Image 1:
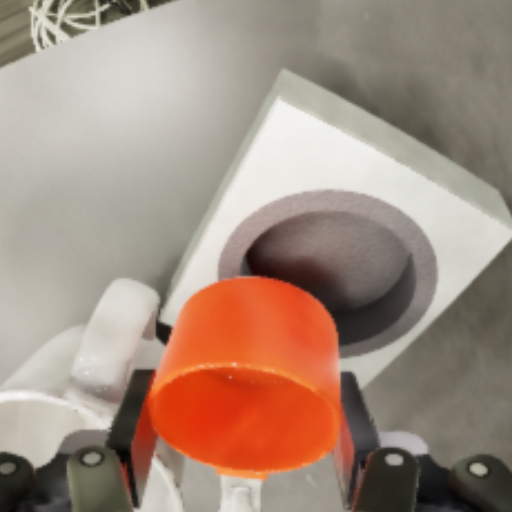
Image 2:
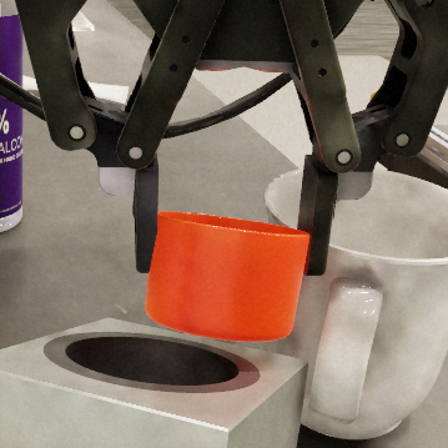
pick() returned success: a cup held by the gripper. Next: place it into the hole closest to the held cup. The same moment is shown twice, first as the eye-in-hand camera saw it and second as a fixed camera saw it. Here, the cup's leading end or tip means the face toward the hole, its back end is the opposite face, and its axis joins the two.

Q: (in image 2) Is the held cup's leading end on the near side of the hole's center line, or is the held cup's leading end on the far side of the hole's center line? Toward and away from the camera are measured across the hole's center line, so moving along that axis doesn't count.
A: far side

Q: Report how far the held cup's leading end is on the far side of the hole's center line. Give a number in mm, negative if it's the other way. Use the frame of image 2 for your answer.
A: 14.7

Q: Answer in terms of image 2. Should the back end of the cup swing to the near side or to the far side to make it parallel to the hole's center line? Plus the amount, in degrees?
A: 0 deg

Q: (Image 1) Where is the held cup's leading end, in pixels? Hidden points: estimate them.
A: (256, 334)

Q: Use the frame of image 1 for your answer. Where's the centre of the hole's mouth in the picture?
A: (327, 286)

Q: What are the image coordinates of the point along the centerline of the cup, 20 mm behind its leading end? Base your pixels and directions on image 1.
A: (249, 383)

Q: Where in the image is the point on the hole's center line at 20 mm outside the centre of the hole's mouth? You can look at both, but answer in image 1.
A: (328, 332)

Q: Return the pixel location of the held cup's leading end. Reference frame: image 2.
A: (217, 324)

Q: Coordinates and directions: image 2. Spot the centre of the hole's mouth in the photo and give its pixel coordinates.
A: (152, 358)

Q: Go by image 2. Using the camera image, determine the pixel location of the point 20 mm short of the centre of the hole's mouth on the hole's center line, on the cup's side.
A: (161, 297)

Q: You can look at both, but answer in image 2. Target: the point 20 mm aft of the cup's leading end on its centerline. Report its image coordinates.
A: (225, 266)

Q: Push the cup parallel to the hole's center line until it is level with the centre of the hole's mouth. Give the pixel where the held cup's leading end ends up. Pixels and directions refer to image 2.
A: (213, 355)

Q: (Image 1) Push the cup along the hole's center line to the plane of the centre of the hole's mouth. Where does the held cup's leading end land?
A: (259, 310)
